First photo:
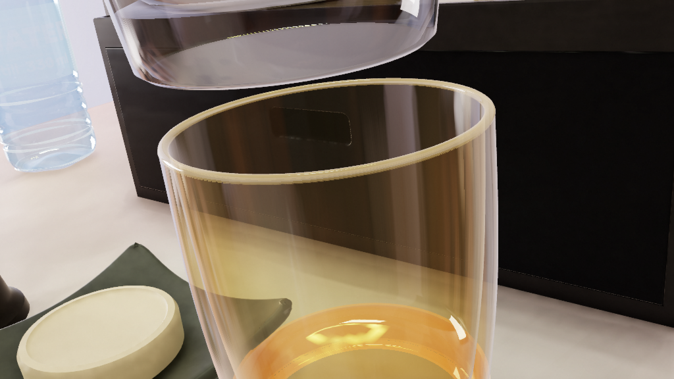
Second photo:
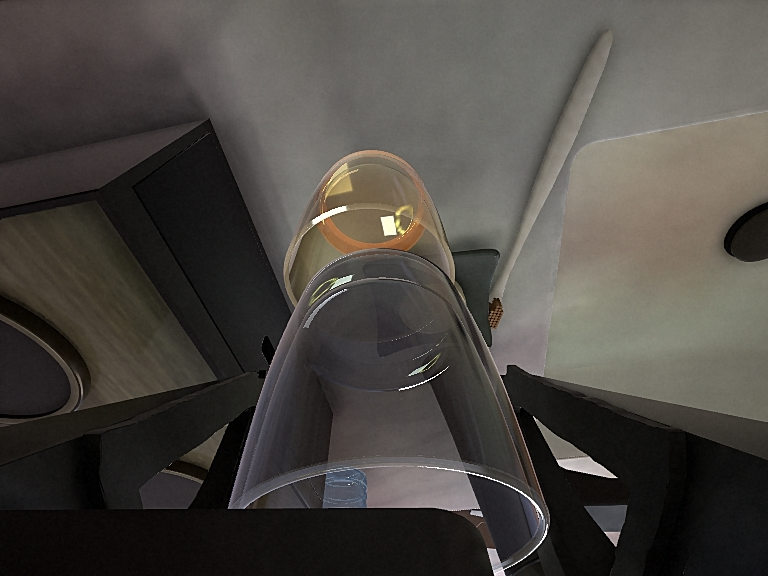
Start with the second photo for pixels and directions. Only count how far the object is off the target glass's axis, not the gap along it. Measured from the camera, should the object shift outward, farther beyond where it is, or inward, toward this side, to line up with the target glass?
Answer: Inward
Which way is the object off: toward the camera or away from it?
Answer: Away from the camera, 4.3 mm.
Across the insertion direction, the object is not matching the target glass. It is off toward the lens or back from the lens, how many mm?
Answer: Back from the lens, 4.3 mm.
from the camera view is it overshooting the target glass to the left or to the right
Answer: to the right
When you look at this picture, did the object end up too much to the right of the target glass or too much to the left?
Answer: right
